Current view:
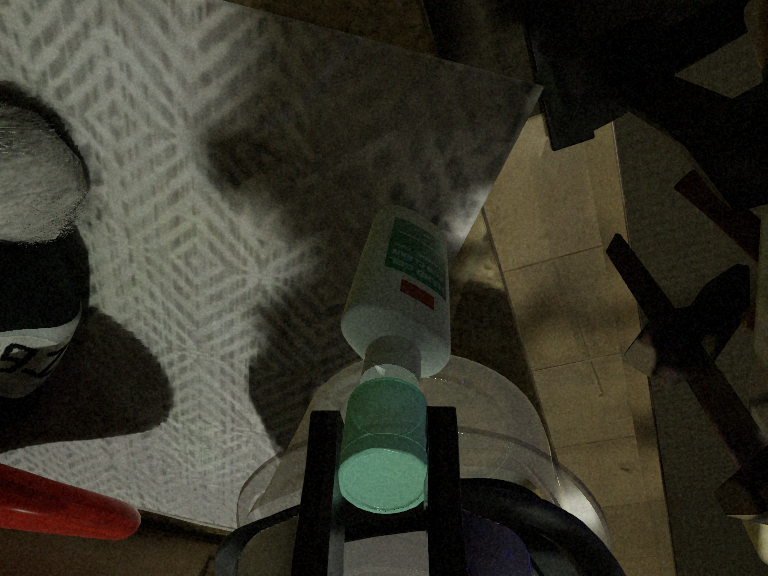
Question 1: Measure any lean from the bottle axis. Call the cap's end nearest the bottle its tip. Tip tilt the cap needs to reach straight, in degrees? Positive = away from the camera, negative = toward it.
-5°
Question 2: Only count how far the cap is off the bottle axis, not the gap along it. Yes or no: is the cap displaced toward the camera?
No
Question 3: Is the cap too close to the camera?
No.
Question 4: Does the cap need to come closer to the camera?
Yes.
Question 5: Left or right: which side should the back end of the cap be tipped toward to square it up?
Left
